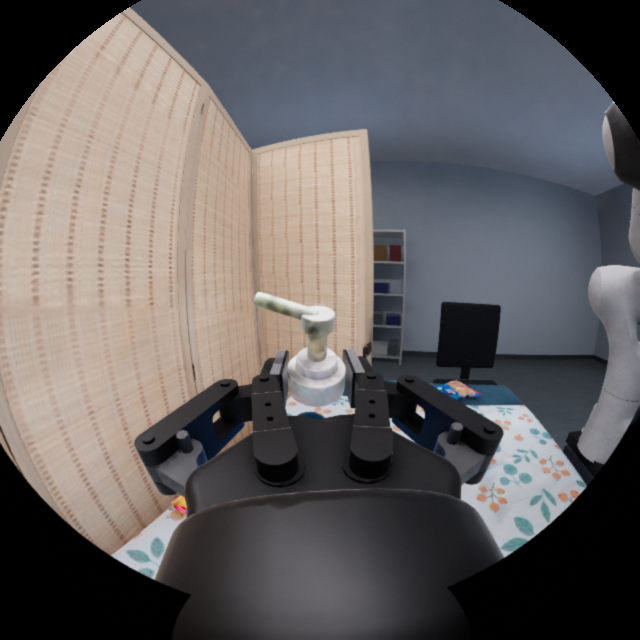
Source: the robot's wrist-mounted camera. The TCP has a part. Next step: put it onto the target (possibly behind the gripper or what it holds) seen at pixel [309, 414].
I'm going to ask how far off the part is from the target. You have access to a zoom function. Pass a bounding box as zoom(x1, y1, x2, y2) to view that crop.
zoom(250, 320, 370, 440)
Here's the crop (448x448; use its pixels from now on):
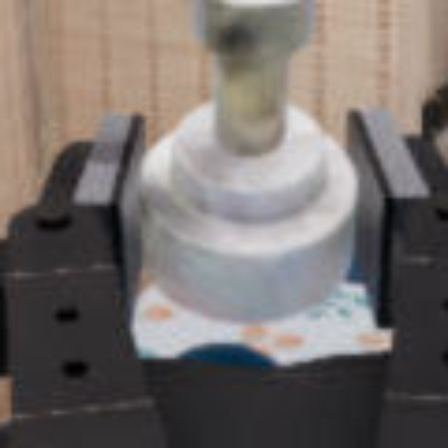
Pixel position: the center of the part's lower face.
[246, 249]
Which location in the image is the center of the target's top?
[222, 353]
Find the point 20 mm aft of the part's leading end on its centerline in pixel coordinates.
[249, 158]
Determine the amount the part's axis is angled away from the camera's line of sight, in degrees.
46
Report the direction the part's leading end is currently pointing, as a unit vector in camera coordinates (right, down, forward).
[-0.03, 0.88, 0.48]
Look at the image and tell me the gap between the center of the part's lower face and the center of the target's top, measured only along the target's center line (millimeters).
19.4
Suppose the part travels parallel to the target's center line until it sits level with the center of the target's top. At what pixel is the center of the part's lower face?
[246, 346]
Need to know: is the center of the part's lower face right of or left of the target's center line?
Right
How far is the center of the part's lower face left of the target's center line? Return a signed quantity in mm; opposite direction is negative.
-4.3
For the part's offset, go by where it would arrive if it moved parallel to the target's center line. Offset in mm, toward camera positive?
-2.5 mm
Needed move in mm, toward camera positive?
2.5 mm
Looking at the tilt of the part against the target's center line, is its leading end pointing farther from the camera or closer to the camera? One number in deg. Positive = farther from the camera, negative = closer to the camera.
20
